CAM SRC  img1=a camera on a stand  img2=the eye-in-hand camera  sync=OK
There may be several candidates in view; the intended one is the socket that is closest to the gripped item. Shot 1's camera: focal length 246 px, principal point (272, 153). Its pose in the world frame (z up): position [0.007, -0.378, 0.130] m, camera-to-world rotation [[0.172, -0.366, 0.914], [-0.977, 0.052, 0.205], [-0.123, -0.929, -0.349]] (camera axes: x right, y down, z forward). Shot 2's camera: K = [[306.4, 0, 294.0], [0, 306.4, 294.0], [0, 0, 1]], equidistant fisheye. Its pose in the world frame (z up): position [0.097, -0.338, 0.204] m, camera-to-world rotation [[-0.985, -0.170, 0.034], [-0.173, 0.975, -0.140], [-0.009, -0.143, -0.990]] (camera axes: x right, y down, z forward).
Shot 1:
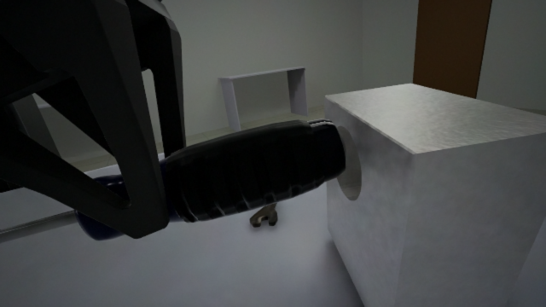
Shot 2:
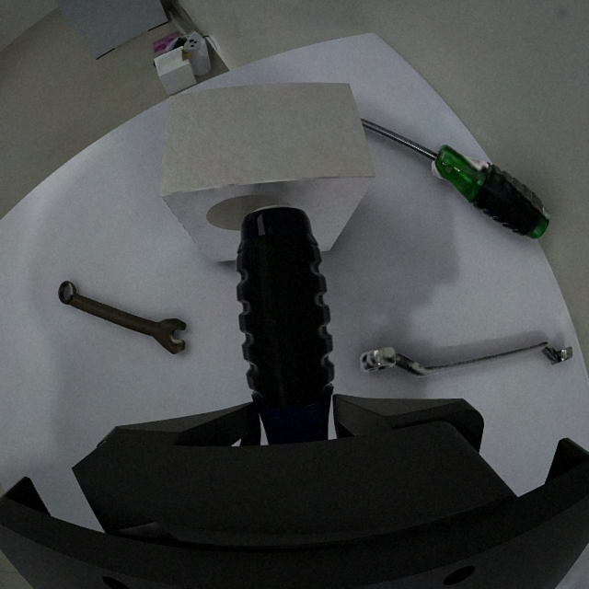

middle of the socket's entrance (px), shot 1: (344, 163)
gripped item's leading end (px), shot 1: (340, 144)
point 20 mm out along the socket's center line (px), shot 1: (307, 169)
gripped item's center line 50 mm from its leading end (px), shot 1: (233, 173)
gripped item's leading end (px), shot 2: (274, 210)
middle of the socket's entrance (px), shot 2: (249, 214)
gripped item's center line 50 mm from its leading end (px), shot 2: (286, 336)
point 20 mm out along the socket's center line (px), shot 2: (252, 256)
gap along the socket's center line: 6.2 mm
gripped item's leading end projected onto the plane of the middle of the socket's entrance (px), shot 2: (272, 196)
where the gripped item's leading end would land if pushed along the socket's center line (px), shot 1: (354, 142)

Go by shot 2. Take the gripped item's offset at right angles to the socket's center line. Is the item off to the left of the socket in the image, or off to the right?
It's off to the right.

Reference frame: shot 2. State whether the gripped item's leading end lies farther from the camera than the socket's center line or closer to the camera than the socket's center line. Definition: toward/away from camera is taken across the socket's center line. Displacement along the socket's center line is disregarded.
closer

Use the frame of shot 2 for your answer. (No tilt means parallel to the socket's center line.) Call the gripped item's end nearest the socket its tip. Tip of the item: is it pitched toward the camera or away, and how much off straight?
Toward, 7°

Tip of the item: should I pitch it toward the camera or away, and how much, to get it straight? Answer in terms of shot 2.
Away, 7°

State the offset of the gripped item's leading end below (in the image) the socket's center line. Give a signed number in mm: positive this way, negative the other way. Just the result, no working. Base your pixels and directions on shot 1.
-9.2

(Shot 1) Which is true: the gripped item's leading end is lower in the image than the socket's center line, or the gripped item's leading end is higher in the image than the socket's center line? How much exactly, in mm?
higher, 9.2 mm

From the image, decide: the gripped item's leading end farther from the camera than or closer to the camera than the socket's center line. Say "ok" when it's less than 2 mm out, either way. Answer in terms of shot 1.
closer

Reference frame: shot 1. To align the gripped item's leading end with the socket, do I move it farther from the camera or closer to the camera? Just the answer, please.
farther
